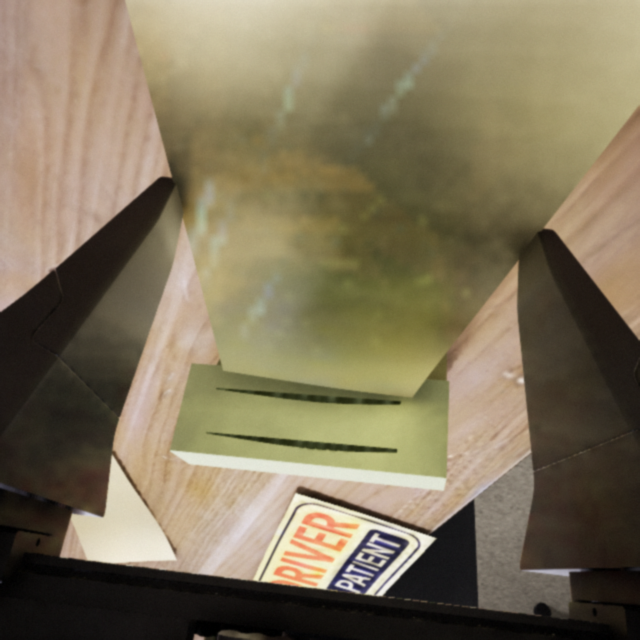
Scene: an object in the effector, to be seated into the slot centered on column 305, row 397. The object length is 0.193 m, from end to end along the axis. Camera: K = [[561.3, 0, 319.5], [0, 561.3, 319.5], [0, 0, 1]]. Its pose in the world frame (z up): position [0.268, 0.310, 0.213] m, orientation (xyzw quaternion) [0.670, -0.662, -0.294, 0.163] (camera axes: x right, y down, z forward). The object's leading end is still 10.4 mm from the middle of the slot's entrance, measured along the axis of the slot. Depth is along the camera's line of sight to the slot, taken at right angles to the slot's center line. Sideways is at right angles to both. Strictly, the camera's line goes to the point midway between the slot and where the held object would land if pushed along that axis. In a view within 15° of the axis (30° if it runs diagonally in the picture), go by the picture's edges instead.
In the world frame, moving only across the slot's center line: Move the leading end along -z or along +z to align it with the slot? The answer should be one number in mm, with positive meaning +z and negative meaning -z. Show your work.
Move right ≈ -7.3 mm, along [0.25, -0.85, -0.47]
Move to the far side ≈ 1.3 mm, along [0.35, 0.53, -0.77]
z: -7.3 × -0.47 + 1.3 × -0.77 = 2.4 mm
So: 2.4
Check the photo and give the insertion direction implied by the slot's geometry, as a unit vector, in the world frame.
[-0.90, -0.03, -0.43]
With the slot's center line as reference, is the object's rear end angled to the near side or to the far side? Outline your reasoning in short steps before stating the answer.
Leading end at x=317, y=384
50 mm back along its center line: x=327, y=340
If it were straight, that would be at x=296, y=332
The difference has a component of 18.4 px to the near side
At about 2.59 px/mm, that's 18.4 / 2.59 = 7.1 mm
Its rear end leans asin(7.1 / 50) = 8° that way, so its leading end points to the far side
So: Near side
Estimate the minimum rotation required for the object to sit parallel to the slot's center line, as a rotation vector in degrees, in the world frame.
[-6, 2, 12]
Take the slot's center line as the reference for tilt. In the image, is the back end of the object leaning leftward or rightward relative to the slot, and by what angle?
Rightward, 10°
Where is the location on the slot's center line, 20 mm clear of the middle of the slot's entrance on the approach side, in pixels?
x=296, y=381
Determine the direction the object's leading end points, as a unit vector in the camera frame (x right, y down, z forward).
[-0.07, 0.41, 0.91]
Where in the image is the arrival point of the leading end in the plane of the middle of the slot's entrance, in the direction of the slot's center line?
x=321, y=393
